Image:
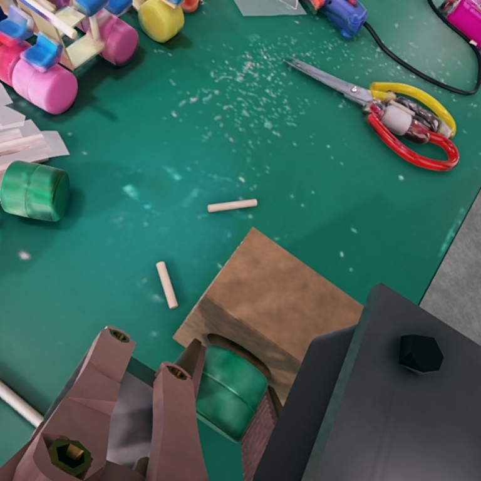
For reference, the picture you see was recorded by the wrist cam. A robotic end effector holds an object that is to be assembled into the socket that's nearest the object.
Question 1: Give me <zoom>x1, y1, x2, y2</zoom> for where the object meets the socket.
<zoom>170, 310, 340, 480</zoom>
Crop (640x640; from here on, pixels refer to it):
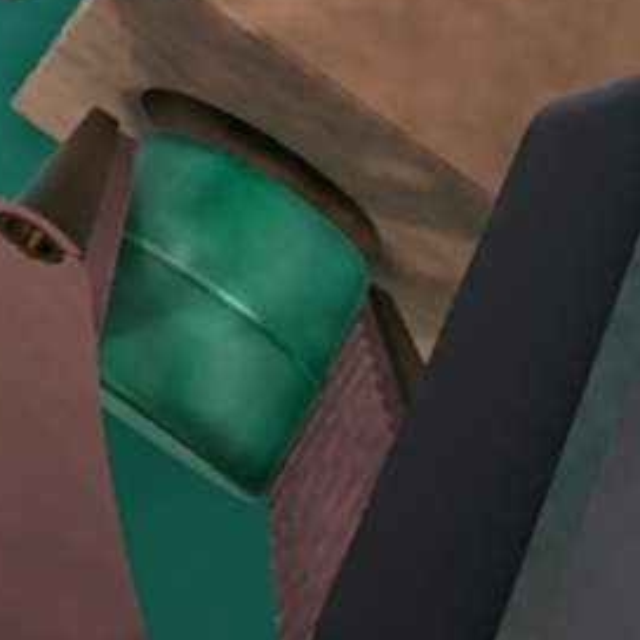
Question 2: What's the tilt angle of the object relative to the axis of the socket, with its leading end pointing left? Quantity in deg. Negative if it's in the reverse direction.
0
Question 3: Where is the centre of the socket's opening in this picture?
(257, 171)
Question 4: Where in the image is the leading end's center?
(257, 203)
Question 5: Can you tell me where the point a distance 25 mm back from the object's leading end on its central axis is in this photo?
(140, 406)
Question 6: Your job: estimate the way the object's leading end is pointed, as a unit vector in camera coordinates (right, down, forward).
[0.51, -0.71, 0.49]
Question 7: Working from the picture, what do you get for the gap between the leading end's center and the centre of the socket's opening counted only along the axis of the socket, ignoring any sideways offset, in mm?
3.0 mm
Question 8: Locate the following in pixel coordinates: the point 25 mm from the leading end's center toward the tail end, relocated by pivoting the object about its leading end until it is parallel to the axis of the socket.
(141, 407)
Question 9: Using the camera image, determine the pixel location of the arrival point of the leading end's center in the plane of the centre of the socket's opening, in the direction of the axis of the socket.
(270, 181)
